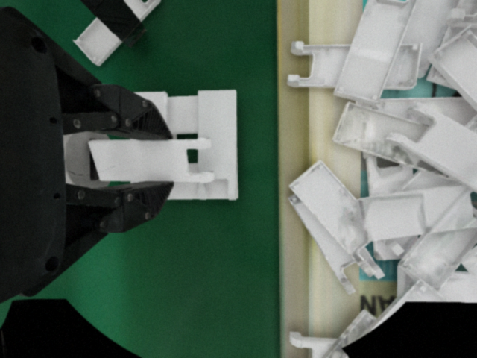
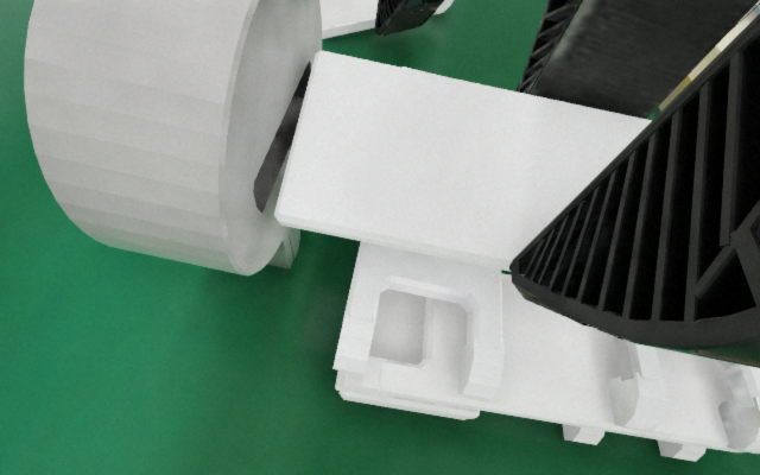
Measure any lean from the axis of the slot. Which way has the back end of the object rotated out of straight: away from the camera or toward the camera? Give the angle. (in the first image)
Toward the camera, 2°

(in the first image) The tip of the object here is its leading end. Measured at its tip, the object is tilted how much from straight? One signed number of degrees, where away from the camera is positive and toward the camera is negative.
+2°

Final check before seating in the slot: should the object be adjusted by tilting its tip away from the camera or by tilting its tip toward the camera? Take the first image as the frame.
It should be adjusted by tilting its tip 2° toward the camera.

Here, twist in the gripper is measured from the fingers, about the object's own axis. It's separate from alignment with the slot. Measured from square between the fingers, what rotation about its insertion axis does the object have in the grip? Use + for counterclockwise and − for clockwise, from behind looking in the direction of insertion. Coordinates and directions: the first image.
19°

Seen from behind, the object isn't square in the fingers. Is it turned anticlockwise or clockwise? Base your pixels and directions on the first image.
anticlockwise

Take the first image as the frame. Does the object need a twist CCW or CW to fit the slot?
It needs a 21° twist CW.

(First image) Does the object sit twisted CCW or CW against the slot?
It sits twisted 21° CCW.

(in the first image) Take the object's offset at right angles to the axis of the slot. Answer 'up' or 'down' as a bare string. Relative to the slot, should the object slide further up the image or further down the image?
up

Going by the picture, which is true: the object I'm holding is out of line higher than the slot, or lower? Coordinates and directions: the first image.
lower
